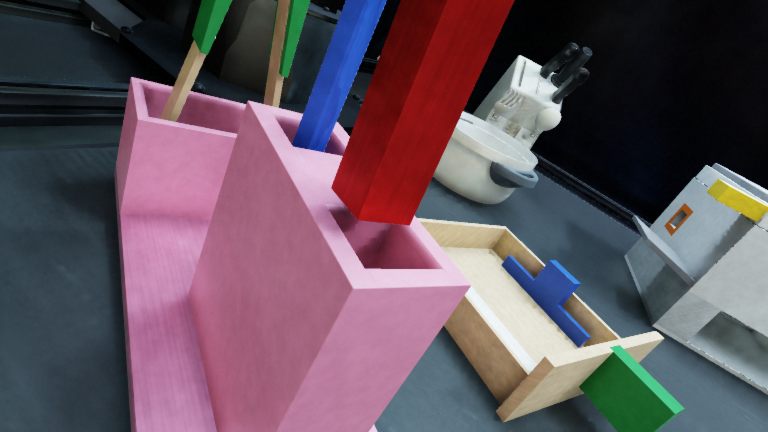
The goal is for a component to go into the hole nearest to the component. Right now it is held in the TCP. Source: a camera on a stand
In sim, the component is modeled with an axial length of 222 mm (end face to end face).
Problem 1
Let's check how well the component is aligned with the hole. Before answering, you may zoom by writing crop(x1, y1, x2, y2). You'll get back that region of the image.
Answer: crop(220, 40, 590, 410)
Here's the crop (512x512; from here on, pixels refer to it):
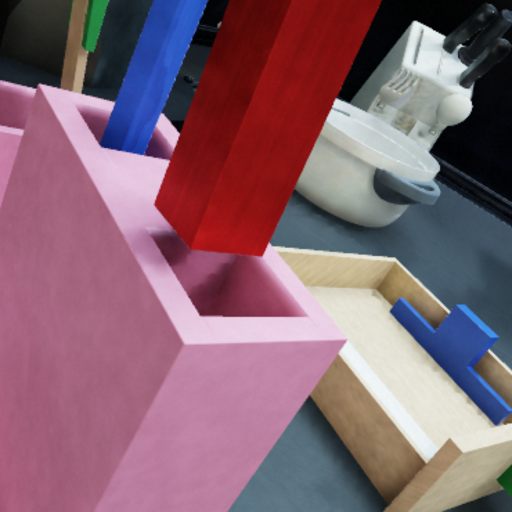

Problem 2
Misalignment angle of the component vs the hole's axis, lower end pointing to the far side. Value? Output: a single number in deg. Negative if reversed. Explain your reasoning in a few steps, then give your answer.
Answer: Lower end at (207, 231)
30 mm back along its center line: (277, 62)
If it were straight, that would be at (288, 70)
The difference has a component of 2.7 px to the far side
At about 1.13 px/mm, that's 2.7 / 1.13 = 2.4 mm
Its top leans asin(2.4 / 30) = 5° that way, so its lower end points to the near side
=> -5

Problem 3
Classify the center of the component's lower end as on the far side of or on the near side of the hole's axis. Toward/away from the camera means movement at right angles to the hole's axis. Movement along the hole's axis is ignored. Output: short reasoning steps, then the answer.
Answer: Lower end at (207, 231), hole at (226, 271)
Gap along the axis ≈ 4.5 mm
Pushed straight in, it lands at (197, 251)
Its miss has a component of 3.5 px to the far side
Scale that way ≈ 2.73 px/mm
Offset = 3.5 / 2.73 = 1.3 mm
=> Far side

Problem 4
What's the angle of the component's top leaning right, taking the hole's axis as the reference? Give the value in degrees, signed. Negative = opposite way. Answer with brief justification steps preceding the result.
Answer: Lower end at (207, 231)
30 mm back along its center line: (277, 62)
If it were straight, that would be at (288, 70)
The difference has a component of 13.6 px left
At about 6.62 px/mm, that's 13.6 / 6.62 = 2.1 mm
Its top leans asin(2.1 / 30) = 4° that way, so its lower end points right
=> -4

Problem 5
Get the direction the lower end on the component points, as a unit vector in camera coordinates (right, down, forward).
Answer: [-0.37, 0.85, 0.37]

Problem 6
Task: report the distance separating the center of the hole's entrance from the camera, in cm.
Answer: 10.3 cm

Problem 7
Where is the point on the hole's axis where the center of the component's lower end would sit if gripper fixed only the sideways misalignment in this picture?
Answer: (237, 251)
